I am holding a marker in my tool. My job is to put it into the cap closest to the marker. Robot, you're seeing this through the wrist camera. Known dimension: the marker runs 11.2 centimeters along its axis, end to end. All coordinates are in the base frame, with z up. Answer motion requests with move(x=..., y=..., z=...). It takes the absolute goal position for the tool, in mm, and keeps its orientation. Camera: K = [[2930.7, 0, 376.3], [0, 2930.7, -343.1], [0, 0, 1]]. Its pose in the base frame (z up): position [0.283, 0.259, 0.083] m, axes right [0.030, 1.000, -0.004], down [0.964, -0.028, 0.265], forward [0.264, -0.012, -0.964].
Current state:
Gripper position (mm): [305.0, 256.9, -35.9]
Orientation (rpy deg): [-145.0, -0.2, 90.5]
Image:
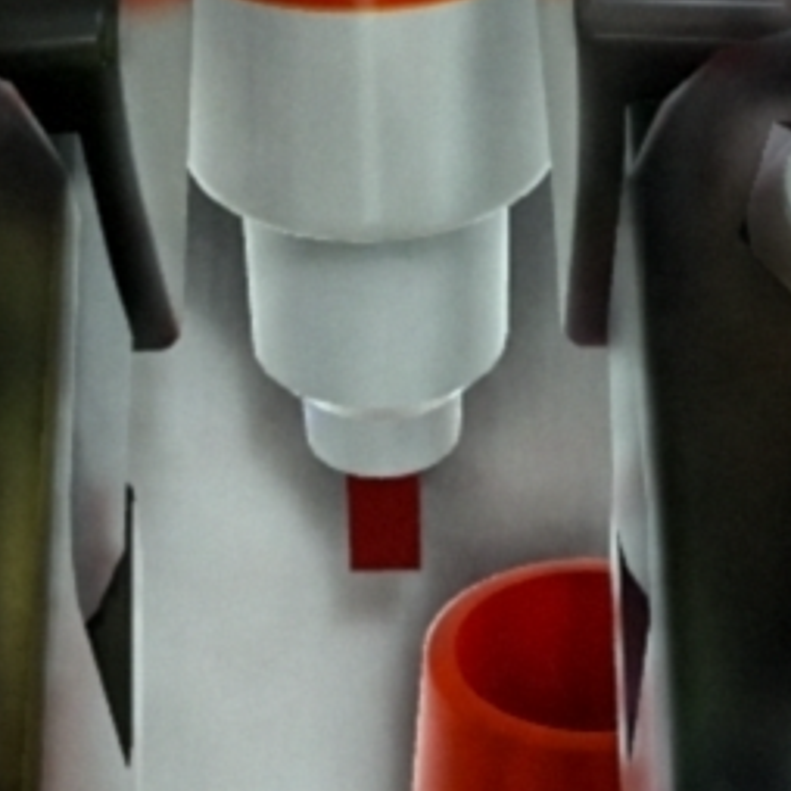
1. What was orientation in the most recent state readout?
[-145.0, -0.2, 90.5]
